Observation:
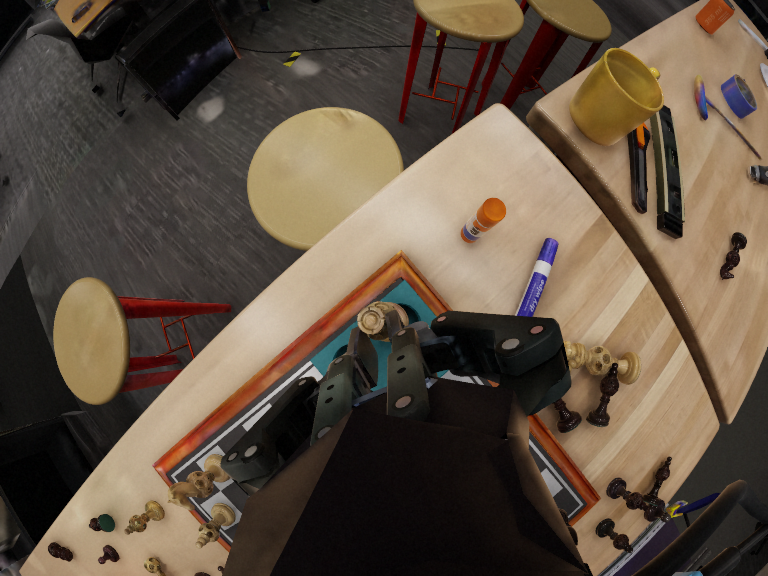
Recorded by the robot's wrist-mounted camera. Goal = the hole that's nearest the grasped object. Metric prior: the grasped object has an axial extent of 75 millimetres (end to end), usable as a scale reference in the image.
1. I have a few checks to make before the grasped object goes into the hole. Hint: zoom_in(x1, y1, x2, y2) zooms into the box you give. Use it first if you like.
zoom_in(340, 280, 450, 390)
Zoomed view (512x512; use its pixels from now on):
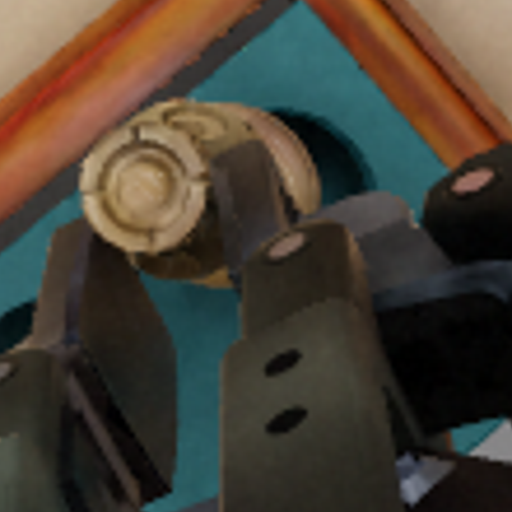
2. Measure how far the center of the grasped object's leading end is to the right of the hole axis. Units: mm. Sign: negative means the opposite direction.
-9
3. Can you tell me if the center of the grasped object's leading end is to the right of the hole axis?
no
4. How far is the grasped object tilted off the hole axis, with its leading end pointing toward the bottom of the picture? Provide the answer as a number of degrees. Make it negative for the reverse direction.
2
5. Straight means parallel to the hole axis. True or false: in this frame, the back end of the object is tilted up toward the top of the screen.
True
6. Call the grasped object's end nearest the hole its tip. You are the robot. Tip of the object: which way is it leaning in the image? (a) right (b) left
a
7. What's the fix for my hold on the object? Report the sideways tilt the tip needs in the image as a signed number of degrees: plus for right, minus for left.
-9°
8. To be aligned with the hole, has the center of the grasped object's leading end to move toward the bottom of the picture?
yes
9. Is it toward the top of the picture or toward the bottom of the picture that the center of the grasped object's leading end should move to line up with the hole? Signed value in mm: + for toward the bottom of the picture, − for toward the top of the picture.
2
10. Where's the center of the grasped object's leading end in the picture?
(228, 195)
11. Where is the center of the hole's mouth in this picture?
(282, 204)
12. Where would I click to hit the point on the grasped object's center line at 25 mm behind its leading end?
(205, 191)
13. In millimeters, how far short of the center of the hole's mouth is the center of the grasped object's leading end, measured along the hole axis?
Hard to tell from nearly end-on: probably 0 to 11 mm. A side view would help.
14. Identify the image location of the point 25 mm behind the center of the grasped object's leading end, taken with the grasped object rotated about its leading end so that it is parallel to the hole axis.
(231, 197)
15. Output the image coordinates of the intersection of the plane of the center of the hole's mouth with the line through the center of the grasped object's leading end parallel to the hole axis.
(227, 195)
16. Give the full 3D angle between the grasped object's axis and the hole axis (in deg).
9
